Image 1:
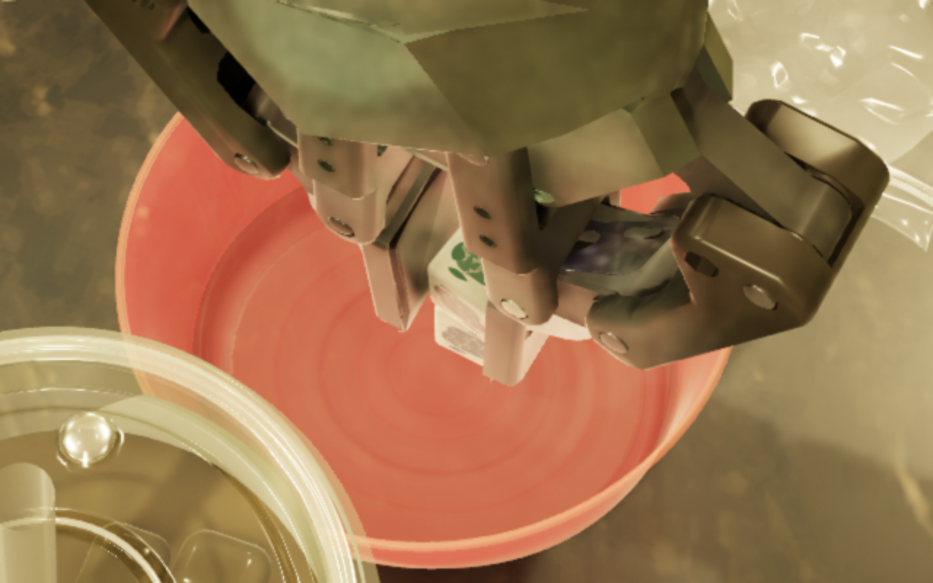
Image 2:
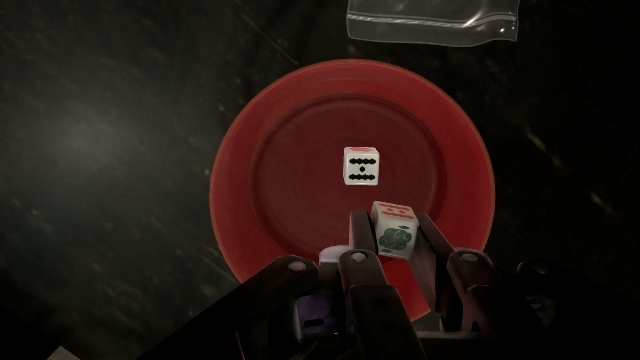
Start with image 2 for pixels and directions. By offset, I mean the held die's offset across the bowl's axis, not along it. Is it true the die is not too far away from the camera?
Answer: No

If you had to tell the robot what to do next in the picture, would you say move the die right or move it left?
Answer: I'd say move it left.

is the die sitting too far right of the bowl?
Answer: yes

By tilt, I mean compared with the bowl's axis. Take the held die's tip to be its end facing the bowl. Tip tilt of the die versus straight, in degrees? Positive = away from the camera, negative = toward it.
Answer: -5°
